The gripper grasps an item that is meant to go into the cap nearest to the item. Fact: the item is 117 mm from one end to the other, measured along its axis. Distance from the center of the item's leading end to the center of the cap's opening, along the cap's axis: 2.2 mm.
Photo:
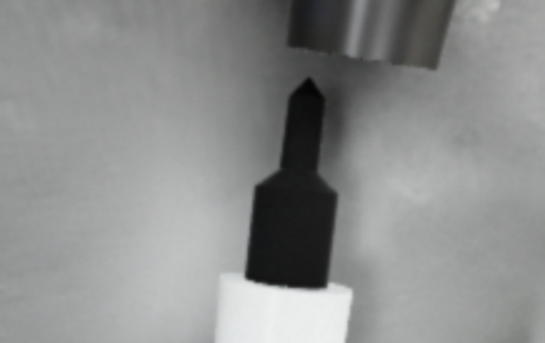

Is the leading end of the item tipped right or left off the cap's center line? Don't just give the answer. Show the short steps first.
Leading end at (309, 76)
20 mm back along its center line: (287, 273)
If it were straight, that would be at (282, 268)
The difference has a component of 6.7 px right
At about 8.32 px/mm, that's 6.7 / 8.32 = 0.8 mm
Its rear end leans asin(0.8 / 20) = 2° that way, so its leading end points left
Final answer: left

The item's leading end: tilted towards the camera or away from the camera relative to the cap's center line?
away
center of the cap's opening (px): (361, 58)
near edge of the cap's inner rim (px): (363, 58)
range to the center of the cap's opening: 8.4 cm
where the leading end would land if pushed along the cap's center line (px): (313, 51)
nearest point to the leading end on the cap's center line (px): (356, 83)
